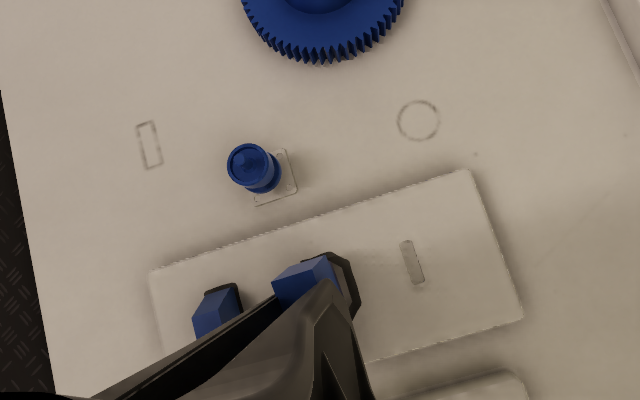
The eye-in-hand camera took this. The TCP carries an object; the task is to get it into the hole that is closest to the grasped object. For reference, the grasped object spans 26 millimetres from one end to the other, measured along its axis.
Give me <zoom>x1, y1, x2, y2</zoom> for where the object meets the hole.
<zoom>240, 190, 390, 340</zoom>
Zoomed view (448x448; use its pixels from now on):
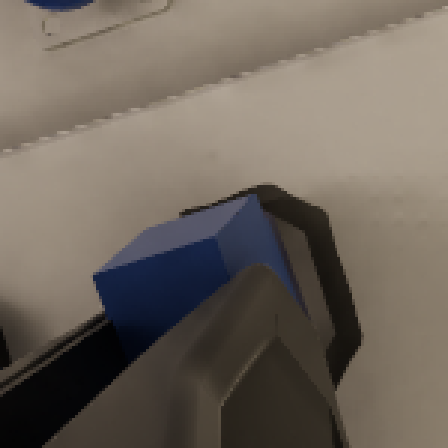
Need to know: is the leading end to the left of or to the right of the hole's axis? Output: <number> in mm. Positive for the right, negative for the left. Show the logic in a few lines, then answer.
Leading end at (258, 280), hole at (276, 295)
Gap along the axis ≈ 4.3 mm
Pushed straight in, it lands at (264, 278)
Its miss has a component of 12.0 px to the left
Scale that way ≈ 9.03 px/mm
Offset = 12.0 / 9.03 = 1.3 mm
Answer: -1.3
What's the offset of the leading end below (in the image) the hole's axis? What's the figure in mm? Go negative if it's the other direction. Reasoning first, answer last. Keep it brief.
Leading end at (258, 280), hole at (276, 295)
Gap along the axis ≈ 4.3 mm
Pushed straight in, it lands at (264, 278)
Its miss has a component of 16.8 px toward the top of the picture
Scale that way ≈ 9.27 px/mm
Offset = 16.8 / 9.27 = 1.8 mm
Answer: -1.8
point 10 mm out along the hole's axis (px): (263, 302)
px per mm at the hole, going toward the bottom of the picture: 9.3
